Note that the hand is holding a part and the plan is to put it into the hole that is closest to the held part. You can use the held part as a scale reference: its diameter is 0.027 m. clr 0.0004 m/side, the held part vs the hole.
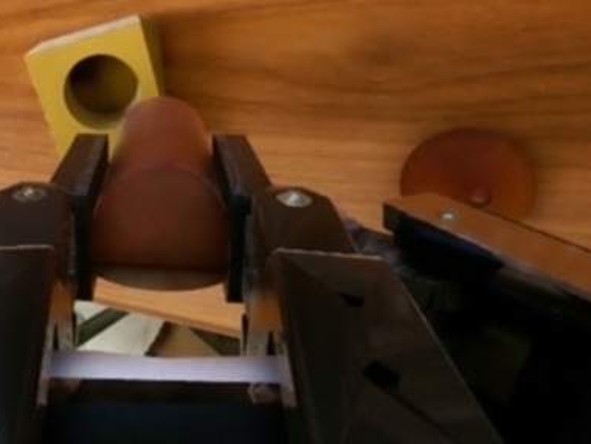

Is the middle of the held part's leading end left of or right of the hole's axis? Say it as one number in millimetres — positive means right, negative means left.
20
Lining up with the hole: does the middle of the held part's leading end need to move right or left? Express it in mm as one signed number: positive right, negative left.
-20
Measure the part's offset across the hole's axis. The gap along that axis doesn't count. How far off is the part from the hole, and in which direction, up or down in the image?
9 mm down
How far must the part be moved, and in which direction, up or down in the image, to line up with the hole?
9 mm up
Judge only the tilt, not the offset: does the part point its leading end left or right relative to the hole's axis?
Right
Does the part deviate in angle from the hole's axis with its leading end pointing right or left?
Right
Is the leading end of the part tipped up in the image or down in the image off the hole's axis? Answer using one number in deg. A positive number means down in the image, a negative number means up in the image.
1
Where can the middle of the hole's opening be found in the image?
(102, 93)
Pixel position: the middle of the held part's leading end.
(162, 138)
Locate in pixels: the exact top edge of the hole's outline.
(100, 54)
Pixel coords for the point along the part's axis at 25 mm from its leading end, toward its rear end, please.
(161, 164)
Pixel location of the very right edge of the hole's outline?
(140, 93)
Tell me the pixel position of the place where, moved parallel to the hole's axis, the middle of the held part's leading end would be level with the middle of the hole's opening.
(156, 116)
